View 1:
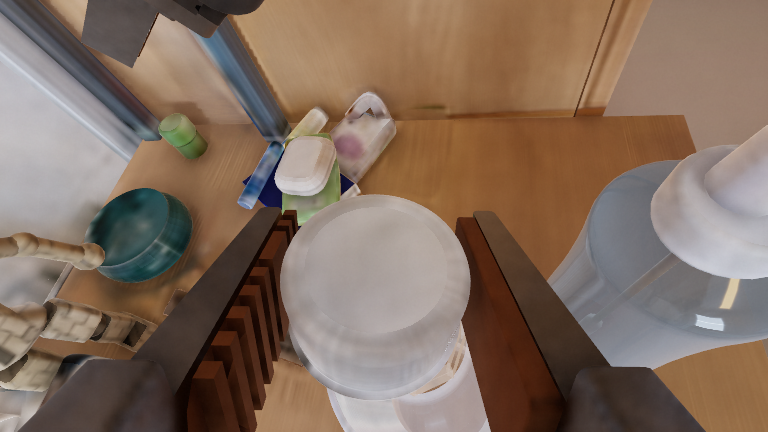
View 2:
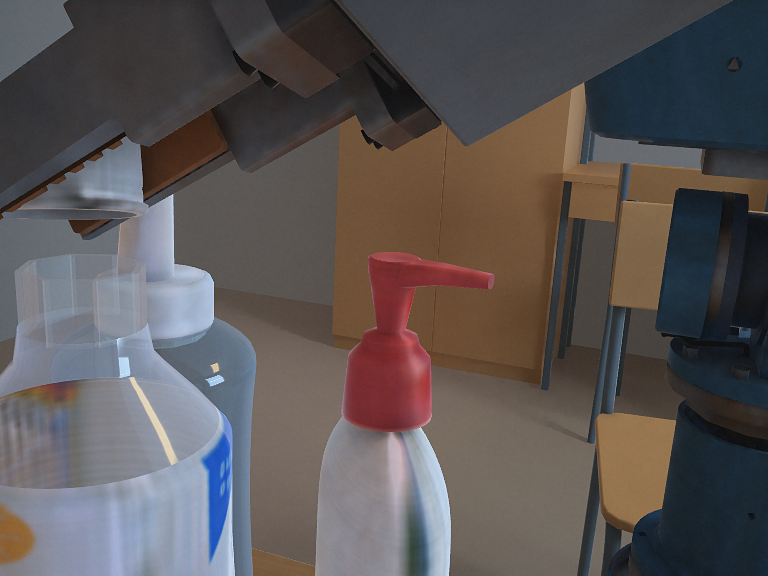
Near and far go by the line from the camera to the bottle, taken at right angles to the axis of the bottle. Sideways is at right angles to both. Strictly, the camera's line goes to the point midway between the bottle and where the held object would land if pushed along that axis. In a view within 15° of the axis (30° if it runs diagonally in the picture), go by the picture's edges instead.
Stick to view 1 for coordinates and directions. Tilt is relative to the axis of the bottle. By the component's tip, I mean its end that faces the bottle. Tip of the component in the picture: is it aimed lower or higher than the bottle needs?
lower

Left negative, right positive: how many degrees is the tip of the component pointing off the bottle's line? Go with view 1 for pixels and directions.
-12°

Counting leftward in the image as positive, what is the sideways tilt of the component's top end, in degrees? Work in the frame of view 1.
-12°

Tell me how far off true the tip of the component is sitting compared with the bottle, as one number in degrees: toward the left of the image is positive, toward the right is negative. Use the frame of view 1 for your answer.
12°

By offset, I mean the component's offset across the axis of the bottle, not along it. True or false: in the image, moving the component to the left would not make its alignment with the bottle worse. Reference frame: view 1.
False

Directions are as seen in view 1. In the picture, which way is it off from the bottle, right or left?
left

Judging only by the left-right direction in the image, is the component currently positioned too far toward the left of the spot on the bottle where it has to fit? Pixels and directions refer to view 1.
Yes
